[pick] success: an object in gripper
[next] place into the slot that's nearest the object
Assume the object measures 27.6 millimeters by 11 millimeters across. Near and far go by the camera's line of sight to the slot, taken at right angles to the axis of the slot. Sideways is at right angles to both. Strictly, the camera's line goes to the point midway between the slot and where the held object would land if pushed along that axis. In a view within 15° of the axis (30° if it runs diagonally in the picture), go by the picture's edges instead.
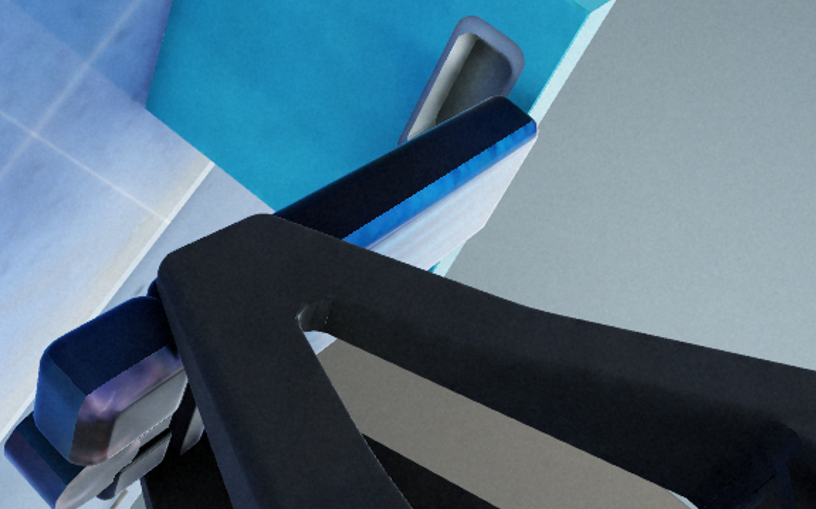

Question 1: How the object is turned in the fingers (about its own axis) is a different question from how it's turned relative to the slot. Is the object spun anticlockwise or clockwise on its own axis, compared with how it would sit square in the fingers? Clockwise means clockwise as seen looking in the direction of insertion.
Clockwise
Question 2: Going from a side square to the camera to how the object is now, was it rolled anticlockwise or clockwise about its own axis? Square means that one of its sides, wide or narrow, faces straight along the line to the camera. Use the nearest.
Anticlockwise
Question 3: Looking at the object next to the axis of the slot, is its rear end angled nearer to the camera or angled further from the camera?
Further
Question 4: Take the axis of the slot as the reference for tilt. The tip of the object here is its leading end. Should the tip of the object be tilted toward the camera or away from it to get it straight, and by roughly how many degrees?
Away from the camera, 5°
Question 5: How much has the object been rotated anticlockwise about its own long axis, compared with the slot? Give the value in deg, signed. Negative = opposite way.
0
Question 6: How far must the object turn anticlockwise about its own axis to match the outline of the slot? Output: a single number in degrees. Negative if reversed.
0
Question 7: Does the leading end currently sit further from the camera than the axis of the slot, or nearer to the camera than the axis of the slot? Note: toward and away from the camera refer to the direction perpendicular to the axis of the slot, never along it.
Nearer
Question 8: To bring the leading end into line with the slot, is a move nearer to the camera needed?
No
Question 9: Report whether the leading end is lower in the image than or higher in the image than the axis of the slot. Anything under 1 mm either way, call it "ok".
Lower
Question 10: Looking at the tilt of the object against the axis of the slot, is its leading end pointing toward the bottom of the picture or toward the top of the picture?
Down
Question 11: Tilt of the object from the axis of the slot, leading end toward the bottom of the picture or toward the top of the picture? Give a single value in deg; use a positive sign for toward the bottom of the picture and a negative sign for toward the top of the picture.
4
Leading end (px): (492, 161)
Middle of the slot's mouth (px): (457, 107)
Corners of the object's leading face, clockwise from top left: (502, 87), (547, 123), (484, 228), (444, 194)
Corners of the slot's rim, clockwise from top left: (463, 25), (518, 64), (451, 181), (403, 145)
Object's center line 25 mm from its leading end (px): (409, 215)
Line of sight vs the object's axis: 39 degrees
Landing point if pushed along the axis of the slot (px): (501, 153)
